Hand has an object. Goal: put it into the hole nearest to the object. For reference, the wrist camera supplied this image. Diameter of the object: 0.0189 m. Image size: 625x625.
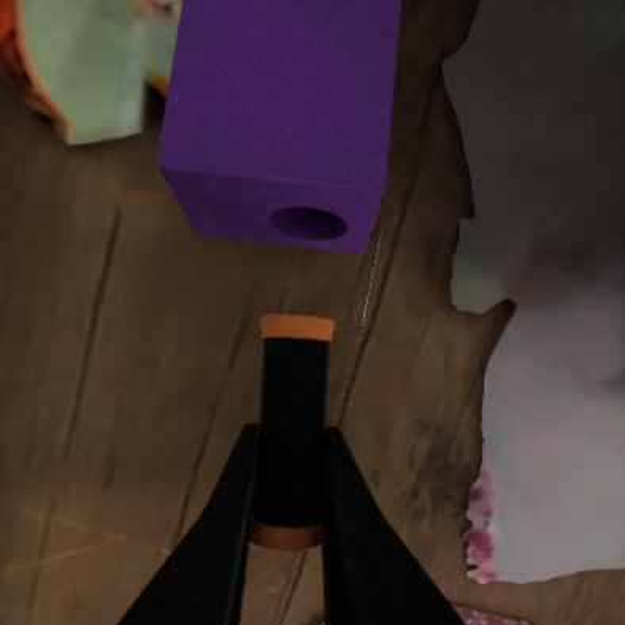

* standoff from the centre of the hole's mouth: 21.8 mm

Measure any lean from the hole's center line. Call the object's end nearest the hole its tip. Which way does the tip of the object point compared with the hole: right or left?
Left

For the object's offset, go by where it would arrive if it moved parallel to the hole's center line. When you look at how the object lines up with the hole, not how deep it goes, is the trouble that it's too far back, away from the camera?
Yes

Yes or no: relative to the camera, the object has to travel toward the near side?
Yes
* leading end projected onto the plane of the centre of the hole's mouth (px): x=306, y=239

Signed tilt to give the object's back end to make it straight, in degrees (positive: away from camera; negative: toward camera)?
-6.0°

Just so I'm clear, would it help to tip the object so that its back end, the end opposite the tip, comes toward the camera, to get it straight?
Yes
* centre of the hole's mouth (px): x=308, y=224
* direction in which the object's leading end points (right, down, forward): [0.05, -1.00, 0.04]

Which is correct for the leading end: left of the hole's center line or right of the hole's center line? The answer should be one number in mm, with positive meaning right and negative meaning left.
0.0
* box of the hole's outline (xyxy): [268, 206, 347, 240]
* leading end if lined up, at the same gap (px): x=299, y=309
